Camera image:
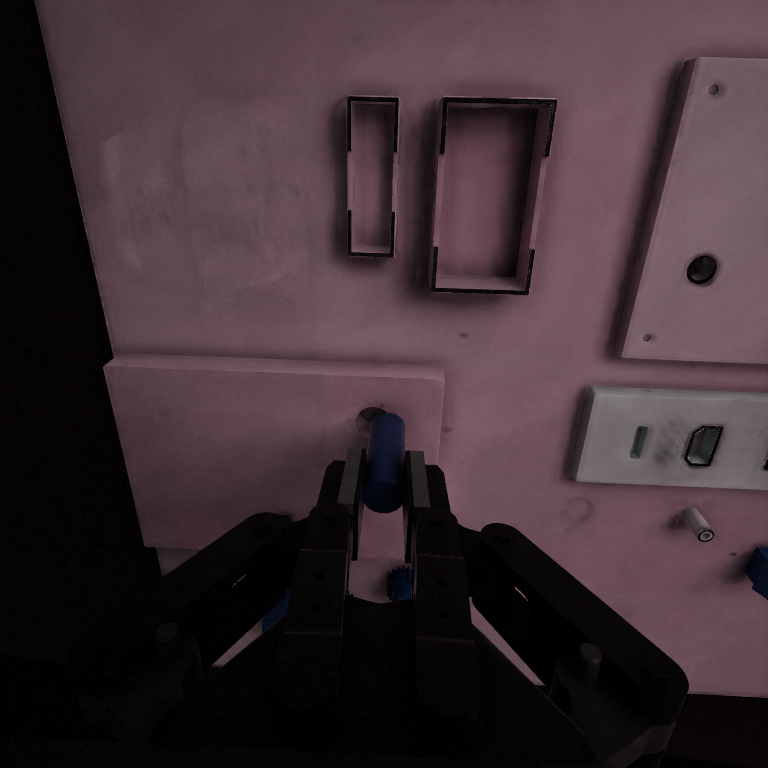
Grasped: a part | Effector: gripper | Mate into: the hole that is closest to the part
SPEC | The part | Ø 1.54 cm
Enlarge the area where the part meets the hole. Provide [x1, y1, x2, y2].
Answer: [320, 370, 470, 520]
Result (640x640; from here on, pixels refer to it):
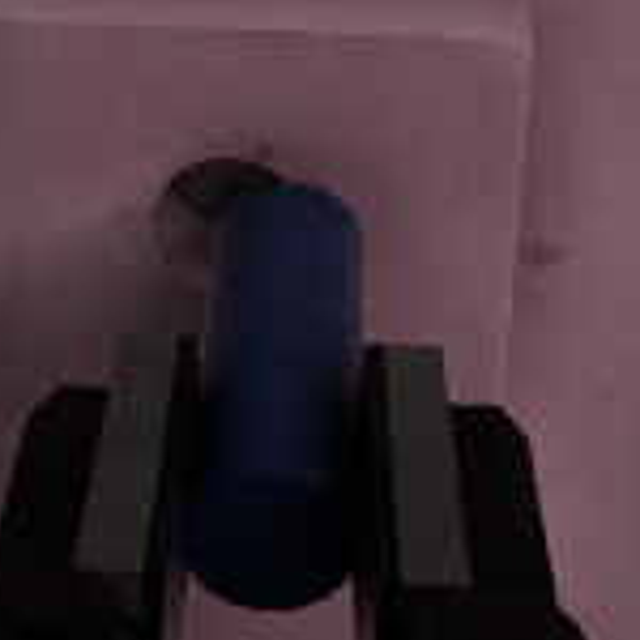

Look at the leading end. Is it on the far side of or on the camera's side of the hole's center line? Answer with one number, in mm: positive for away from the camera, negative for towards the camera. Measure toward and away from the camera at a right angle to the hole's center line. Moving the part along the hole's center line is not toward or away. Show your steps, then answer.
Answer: Leading end at (290, 244), hole at (227, 227)
Gap along the axis ≈ 5.3 mm
Pushed straight in, it lands at (292, 218)
Its miss has a component of 14.7 px towards the camera
Scale that way ≈ 8.27 px/mm
Offset = 14.7 / 8.27 = 1.8 mm
So: -1.8

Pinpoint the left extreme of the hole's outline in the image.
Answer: (150, 219)

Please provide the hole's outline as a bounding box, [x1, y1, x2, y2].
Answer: [152, 160, 304, 292]

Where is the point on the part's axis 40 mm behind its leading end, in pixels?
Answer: (274, 479)

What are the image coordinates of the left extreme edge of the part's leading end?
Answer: (215, 237)

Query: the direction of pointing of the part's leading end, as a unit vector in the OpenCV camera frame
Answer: [0.04, -0.43, 0.90]

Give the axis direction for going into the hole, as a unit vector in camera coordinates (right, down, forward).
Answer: [0.04, -0.43, 0.90]

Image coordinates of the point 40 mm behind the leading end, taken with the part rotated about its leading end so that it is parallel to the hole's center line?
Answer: (273, 481)
